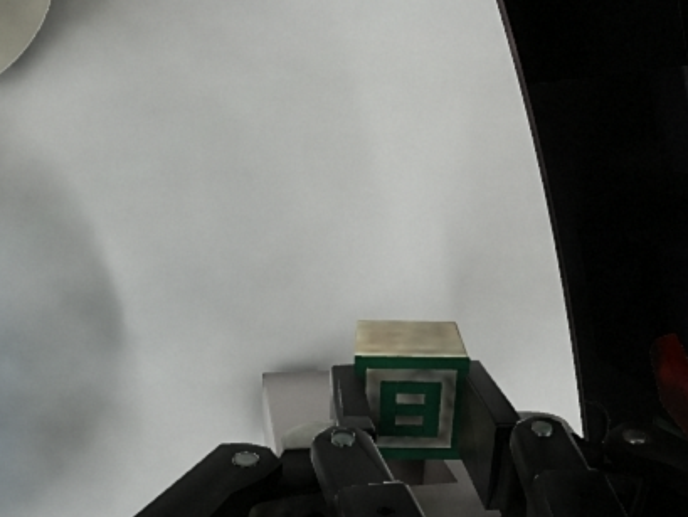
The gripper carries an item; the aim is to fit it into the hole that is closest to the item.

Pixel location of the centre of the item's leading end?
(404, 433)

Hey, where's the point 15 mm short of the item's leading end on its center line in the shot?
(407, 383)

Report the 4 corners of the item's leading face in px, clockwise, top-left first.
(354, 409), (449, 411), (461, 459), (352, 458)

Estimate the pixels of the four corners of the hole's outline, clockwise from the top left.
(331, 440), (427, 435), (458, 482), (349, 490)

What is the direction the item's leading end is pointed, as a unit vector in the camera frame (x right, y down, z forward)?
[0.02, 0.95, 0.30]

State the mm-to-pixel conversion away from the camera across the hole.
1.6

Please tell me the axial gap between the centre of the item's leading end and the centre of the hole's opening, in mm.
9

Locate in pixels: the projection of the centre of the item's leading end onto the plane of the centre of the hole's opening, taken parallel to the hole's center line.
(402, 460)

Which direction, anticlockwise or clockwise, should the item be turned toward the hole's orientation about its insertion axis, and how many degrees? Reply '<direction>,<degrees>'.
anticlockwise,12

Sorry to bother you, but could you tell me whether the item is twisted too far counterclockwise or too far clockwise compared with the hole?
Clockwise

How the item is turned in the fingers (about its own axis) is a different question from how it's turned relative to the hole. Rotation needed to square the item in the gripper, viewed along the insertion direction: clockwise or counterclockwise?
Counterclockwise

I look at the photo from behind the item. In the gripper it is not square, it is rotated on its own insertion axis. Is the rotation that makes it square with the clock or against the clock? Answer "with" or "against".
against

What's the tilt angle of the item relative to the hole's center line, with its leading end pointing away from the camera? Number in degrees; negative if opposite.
4

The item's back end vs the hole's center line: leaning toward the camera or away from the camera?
toward

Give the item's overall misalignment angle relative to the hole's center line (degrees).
4
